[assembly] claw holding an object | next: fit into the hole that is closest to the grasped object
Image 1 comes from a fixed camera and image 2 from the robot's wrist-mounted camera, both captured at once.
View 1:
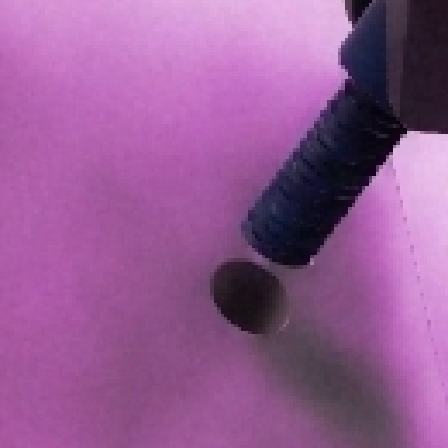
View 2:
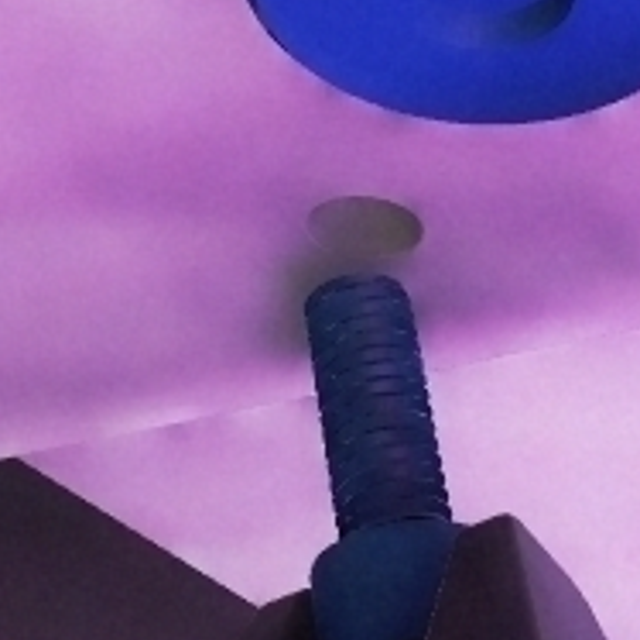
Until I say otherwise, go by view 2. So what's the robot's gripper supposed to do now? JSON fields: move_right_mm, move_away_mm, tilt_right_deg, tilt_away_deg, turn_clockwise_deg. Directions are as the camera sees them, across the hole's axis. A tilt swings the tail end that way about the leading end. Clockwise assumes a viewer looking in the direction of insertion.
{"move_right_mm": 0.1, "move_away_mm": 1.7, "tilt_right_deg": -13, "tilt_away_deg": 3, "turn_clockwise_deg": 0}

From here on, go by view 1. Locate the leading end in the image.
(275, 241)

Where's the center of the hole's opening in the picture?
(252, 296)

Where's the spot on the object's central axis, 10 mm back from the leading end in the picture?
(332, 164)

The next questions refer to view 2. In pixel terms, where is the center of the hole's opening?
(363, 229)

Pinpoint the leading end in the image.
(356, 301)

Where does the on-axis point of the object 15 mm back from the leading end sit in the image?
(389, 490)

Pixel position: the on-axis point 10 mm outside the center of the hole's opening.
(353, 346)

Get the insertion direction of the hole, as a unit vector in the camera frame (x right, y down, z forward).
[0.11, -0.81, 0.58]

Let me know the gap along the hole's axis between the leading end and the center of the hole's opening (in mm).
7.2

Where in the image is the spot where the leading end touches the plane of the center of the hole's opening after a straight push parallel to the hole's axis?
(364, 217)

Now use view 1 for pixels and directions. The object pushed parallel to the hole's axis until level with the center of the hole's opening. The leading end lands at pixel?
(238, 286)
